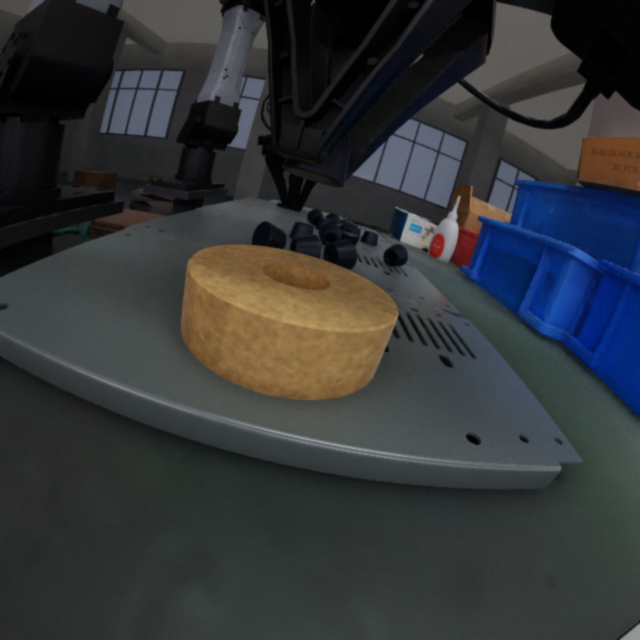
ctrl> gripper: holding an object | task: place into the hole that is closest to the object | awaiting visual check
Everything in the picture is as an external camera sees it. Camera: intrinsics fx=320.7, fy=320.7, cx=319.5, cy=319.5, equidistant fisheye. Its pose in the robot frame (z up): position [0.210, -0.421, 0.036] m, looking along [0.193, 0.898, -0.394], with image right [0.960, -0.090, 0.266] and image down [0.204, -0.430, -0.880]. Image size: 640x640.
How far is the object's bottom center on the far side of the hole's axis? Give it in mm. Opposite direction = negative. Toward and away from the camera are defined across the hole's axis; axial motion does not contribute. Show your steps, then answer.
Bottom at (312, 177), hole at (296, 276)
Gap along the axis ≈ 27.6 mm
Pushed straight in, it lands at (288, 267)
Its miss has a component of 6.1 px further from the camera
Scale that way ≈ 0.96 px/mm
Offset = 6.1 / 0.96 = 6.4 mm
Final answer: 6.4

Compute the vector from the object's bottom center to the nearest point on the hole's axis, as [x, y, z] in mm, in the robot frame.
[2.3, -6.5, 0.0]

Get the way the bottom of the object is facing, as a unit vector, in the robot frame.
[-0.06, -0.11, -0.99]

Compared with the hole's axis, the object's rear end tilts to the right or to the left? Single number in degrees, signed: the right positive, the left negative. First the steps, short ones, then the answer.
Bottom at (312, 177)
10 mm back along its center line: (323, 145)
If it were straight, that would be at (322, 144)
The difference has a component of 1.8 px to the right
At about 3.58 px/mm, that's 1.8 / 3.58 = 0.5 mm
Its rear end leans asin(0.5 / 10) = 3° that way, so its bottom points to the left
Final answer: 3

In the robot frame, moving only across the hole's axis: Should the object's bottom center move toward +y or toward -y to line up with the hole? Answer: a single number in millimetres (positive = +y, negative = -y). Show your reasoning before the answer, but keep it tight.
Move to the right ≈ 2.8 mm, along [1.00, -0.08, 0.00]
Move further from the camera ≈ -6.3 mm, along [0.08, 1.00, 0.00]
y: 2.8 × -0.08 + -6.3 × 1.0 = -6.5 mm
Final answer: -6.5

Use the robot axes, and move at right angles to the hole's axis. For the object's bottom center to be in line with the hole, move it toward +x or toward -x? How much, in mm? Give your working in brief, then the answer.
Move to the right ≈ 2.8 mm, along [1.00, -0.08, 0.00]
Move further from the camera ≈ -6.3 mm, along [0.08, 1.00, 0.00]
x: 2.8 × 1.0 + -6.3 × 0.08 = 2.3 mm
Final answer: 2.3 mm +x

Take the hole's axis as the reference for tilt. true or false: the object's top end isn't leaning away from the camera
false
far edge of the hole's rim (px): (298, 267)
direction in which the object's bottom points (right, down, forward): [-0.31, 0.91, 0.28]
